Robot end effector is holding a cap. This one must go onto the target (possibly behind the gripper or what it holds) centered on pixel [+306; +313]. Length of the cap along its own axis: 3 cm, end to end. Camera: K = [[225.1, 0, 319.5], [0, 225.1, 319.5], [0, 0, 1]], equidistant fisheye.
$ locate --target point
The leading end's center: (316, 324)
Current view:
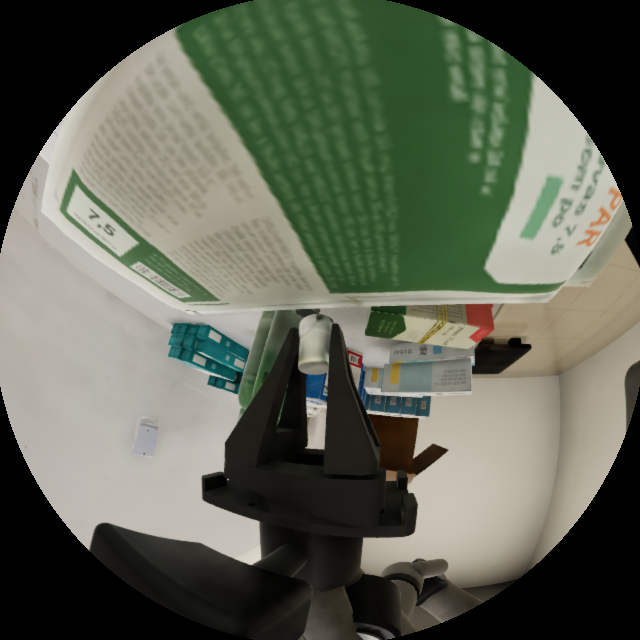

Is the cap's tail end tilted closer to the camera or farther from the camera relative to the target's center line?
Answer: Closer

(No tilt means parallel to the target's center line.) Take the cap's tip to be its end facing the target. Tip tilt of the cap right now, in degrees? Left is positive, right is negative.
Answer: +6°

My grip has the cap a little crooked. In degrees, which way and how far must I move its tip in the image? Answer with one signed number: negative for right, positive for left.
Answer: -6°
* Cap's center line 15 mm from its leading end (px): (315, 345)
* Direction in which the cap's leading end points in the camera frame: [0.05, -0.80, 0.60]
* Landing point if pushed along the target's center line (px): (318, 315)
